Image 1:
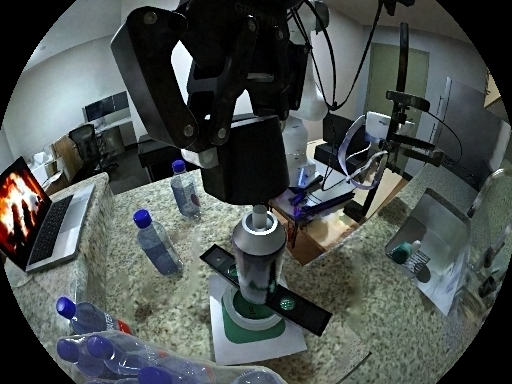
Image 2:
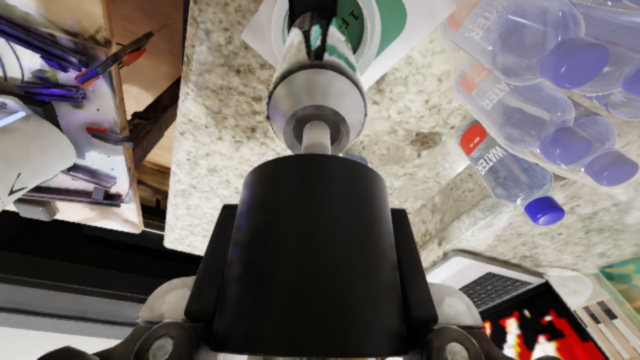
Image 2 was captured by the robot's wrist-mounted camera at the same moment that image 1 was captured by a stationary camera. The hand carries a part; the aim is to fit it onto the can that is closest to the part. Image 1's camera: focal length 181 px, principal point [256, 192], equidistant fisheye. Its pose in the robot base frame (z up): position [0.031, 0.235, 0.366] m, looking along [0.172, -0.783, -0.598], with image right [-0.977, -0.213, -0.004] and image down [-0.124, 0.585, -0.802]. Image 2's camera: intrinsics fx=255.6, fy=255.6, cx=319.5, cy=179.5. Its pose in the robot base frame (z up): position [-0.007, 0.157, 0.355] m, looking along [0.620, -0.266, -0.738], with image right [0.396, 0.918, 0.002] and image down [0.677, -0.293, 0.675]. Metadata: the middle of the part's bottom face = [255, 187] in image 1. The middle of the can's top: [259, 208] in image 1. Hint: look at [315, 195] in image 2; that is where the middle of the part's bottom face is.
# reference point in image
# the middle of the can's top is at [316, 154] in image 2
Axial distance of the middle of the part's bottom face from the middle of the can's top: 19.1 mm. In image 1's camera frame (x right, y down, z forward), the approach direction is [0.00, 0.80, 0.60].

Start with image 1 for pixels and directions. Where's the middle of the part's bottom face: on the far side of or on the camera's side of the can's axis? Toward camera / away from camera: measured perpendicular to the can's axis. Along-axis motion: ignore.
far side
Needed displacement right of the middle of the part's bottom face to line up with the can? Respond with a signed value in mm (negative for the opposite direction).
+3
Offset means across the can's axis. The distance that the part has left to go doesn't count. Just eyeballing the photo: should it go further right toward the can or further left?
It should go further right.
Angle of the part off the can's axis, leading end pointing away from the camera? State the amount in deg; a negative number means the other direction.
-10.2
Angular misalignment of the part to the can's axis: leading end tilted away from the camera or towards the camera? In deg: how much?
towards, 10.2°
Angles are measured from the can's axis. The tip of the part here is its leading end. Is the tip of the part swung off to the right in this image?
Yes.
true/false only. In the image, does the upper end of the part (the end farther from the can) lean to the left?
true
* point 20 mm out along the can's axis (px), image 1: [260, 188]
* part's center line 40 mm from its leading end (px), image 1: [242, 133]
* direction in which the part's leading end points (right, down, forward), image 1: [0.21, 0.88, 0.43]
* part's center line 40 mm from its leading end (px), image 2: [311, 320]
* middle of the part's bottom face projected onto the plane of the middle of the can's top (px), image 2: [315, 163]
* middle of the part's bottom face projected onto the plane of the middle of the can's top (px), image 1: [255, 206]
